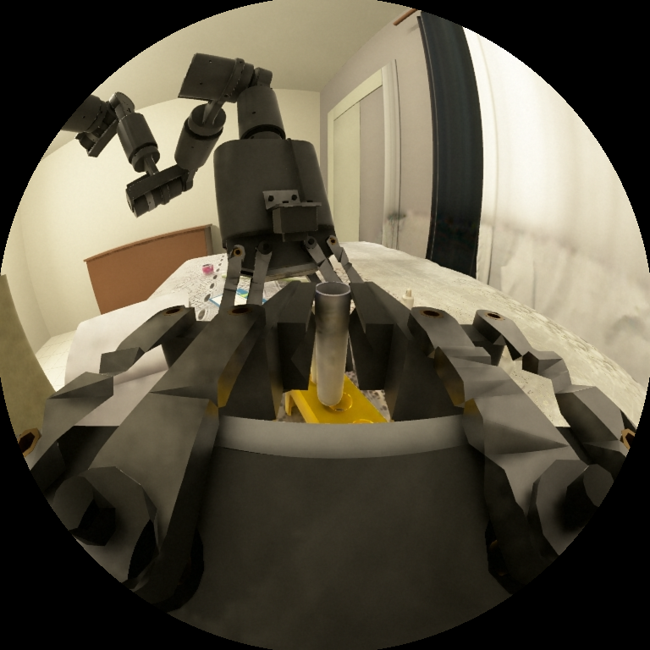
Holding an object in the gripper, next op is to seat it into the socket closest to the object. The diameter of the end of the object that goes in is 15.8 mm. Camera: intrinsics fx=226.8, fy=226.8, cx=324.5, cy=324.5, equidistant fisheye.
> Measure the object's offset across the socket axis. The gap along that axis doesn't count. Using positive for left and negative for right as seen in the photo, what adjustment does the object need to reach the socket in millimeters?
-6.6 mm
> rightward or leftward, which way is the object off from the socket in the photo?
leftward
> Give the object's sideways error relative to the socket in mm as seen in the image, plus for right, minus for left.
-6.6 mm
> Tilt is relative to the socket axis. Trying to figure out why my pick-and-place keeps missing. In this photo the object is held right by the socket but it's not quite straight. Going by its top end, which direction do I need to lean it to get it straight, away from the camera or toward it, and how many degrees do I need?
Away from the camera, 3°
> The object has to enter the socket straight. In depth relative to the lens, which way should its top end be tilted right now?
Away from the lens
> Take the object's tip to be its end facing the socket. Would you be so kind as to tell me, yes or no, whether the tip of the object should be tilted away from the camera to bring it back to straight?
No
